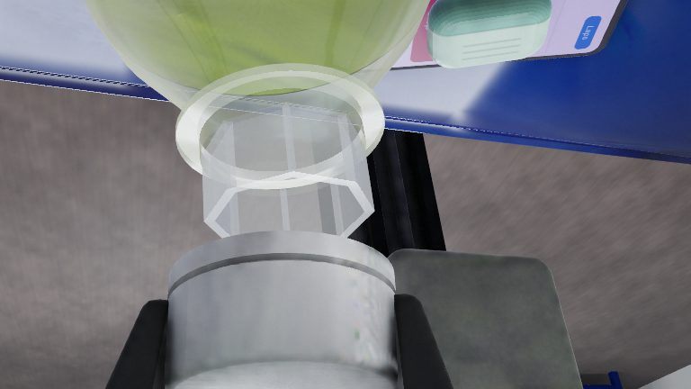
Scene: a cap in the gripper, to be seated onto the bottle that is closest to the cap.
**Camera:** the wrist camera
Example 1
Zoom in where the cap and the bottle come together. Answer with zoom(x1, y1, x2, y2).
zoom(140, 39, 490, 389)
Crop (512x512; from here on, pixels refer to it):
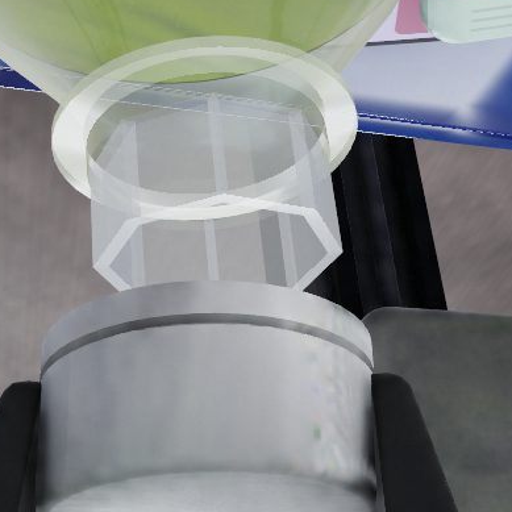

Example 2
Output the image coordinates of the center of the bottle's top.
[218, 259]

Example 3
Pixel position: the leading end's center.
[208, 354]

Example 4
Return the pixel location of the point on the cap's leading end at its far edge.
[214, 412]

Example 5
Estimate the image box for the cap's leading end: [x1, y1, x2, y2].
[42, 280, 371, 412]

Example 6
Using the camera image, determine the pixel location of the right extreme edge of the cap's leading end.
[371, 349]

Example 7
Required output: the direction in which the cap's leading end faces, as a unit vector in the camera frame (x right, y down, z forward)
[-0.04, -0.87, 0.49]

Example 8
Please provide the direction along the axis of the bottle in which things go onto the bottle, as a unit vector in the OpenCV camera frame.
[-0.12, -0.86, 0.49]

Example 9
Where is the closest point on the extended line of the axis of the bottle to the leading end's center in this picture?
[227, 353]

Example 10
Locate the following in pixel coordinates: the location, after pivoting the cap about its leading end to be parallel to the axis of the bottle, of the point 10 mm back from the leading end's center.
[217, 456]

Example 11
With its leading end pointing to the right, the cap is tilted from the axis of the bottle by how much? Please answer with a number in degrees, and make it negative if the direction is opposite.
4.2

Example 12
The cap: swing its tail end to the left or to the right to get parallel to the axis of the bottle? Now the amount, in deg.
4.2 degrees right

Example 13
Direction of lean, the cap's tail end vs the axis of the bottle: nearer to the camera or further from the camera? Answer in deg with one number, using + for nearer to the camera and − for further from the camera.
0.0
